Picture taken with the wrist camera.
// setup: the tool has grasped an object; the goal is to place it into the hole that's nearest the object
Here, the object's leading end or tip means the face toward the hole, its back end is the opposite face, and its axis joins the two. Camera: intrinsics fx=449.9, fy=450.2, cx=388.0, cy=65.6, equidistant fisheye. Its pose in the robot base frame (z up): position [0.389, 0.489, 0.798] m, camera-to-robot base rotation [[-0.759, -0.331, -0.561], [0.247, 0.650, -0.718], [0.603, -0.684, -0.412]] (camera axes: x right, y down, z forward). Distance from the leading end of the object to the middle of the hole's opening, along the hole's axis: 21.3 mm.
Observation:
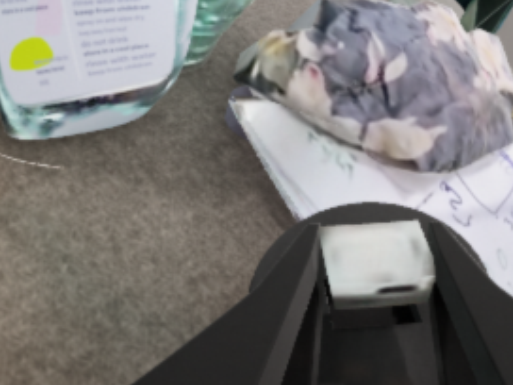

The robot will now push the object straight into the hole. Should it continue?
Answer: Not yet. Shift the object 2 mm left and 3 mm farther from the camera. Then slide it straight in.
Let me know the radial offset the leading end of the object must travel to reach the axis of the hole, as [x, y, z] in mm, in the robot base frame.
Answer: [0.7, -3.0, -0.7]
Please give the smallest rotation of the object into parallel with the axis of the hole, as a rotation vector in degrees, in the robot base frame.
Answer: [1, 0, -1]
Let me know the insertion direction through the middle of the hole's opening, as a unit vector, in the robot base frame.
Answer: [-0.59, 0.07, -0.81]
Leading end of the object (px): [376, 280]
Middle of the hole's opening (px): [371, 301]
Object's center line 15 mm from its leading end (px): [376, 255]
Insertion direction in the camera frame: [-0.02, 0.79, 0.61]
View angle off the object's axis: 23.9 degrees
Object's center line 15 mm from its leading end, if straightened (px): [376, 254]
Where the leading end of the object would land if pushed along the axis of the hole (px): [376, 309]
